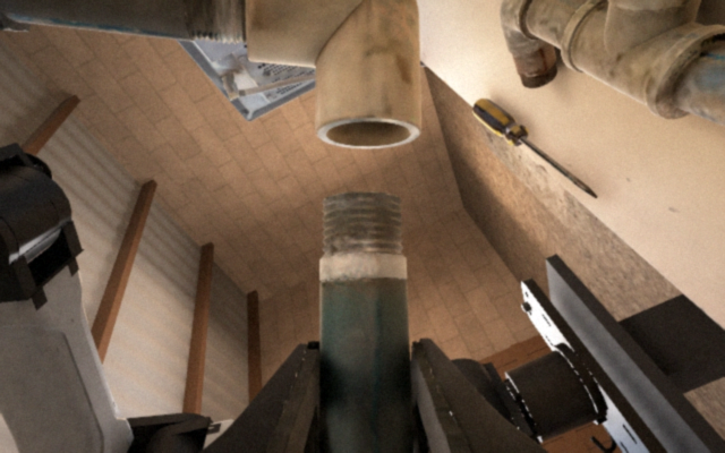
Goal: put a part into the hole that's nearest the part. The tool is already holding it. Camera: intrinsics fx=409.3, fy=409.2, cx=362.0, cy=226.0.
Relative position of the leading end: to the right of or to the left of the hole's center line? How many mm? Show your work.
Leading end at (361, 201), hole at (368, 135)
Gap along the axis ≈ 17.6 mm
Pushed straight in, it lands at (361, 133)
Its miss has a component of 7.0 px to the left
Scale that way ≈ 3.87 px/mm
Offset = 7.0 / 3.87 = 1.8 mm
Answer: Left, 1.8 mm
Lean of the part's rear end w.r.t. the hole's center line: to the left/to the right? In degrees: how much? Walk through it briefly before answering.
Leading end at (361, 201)
50 mm back along its center line: (365, 412)
If it were straight, that would be at (363, 404)
The difference has a component of 2.3 px to the right
At about 4.22 px/mm, that's 2.3 / 4.22 = 0.5 mm
Its rear end leans asin(0.5 / 50) = 1° that way, so its leading end points to the left
Answer: Right, 1°
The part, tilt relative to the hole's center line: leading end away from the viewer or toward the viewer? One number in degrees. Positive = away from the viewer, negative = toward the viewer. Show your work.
If it were straight, the part would be seen about 82° from end-on
It's seen about 75° from end-on
Its rear end leans 82 - 75 = 7° toward the viewer, so its leading end points away from the viewer
Answer: 7
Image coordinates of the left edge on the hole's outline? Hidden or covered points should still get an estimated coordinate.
(327, 135)
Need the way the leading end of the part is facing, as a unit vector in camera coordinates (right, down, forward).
[-0.02, -0.98, 0.19]
